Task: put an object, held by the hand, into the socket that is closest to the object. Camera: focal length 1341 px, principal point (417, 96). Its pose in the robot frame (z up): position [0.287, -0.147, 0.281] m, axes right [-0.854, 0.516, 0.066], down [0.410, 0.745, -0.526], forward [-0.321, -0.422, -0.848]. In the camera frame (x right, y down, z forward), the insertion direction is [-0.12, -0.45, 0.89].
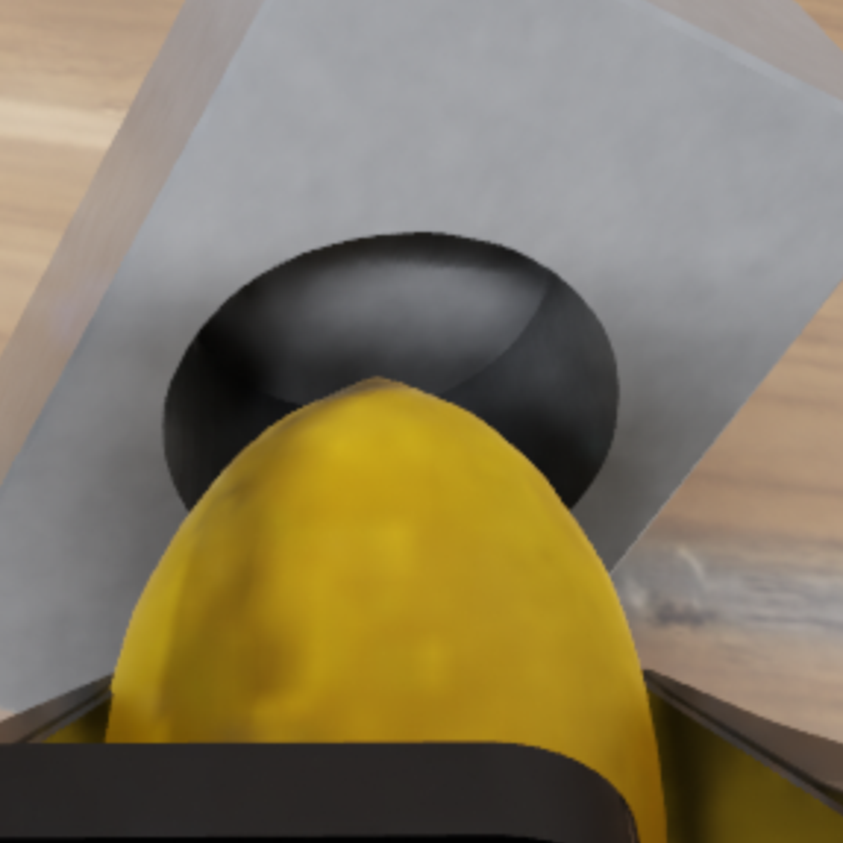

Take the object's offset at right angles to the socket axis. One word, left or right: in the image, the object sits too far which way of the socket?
left

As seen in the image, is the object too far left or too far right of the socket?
Too far left

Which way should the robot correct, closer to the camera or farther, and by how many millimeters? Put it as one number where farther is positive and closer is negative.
+10.3 mm

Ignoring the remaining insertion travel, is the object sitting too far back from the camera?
No.

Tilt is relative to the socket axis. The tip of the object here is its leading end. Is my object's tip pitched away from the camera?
No.

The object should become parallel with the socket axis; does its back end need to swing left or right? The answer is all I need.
Right

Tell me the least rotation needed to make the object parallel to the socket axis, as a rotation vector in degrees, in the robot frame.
[20, -13, 5]

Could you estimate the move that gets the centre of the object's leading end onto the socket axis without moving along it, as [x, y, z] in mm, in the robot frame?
[-0.2, 5.9, -8.6]
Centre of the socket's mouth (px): (396, 426)
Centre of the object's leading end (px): (377, 380)
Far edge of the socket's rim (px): (422, 590)
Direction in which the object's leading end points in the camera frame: [-0.02, -0.76, 0.64]
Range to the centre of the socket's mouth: 18.4 cm
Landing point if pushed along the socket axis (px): (375, 367)
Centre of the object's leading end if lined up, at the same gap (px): (398, 439)
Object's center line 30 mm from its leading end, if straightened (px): (404, 556)
